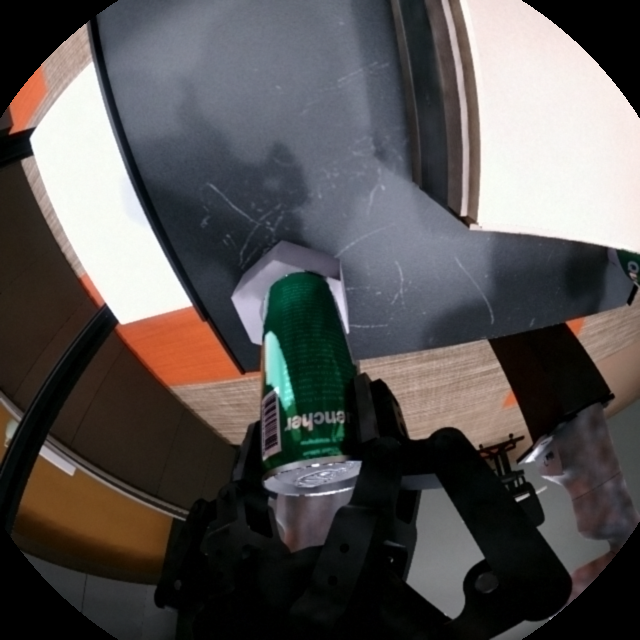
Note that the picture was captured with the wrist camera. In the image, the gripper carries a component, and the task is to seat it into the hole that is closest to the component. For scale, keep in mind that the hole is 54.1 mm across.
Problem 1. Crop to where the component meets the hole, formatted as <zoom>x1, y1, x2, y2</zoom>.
<zoom>100, 70, 490, 460</zoom>
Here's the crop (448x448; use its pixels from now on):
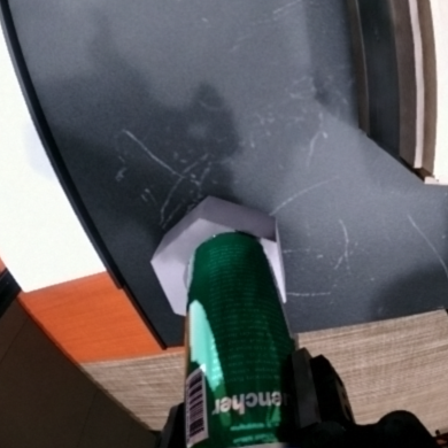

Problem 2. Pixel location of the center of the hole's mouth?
(219, 282)

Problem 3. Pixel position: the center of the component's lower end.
(229, 262)

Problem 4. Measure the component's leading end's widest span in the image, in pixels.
71 px

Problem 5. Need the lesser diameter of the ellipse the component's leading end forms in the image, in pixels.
58 px

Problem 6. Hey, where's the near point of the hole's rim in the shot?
(224, 252)

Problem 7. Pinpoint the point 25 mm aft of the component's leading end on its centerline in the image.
(232, 286)

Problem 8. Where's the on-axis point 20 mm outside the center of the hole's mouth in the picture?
(215, 300)

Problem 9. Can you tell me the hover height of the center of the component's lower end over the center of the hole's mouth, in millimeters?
9 mm

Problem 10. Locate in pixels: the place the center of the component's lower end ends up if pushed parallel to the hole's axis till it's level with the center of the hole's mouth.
(230, 254)

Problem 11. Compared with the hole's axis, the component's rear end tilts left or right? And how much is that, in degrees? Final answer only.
right, 10 degrees

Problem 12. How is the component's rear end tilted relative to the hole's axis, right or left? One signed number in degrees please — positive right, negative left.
10

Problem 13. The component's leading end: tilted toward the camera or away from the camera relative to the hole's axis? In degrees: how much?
away, 3 degrees

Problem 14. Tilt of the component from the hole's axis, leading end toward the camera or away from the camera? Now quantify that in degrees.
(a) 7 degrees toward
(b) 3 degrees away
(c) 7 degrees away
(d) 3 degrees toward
b

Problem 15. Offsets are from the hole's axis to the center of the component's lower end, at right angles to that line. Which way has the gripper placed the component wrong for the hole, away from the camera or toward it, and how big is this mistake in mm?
Toward the camera, 26 mm.

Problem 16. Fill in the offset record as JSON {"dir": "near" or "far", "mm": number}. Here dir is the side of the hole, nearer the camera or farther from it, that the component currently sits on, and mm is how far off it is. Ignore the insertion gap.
{"dir": "near", "mm": 26}
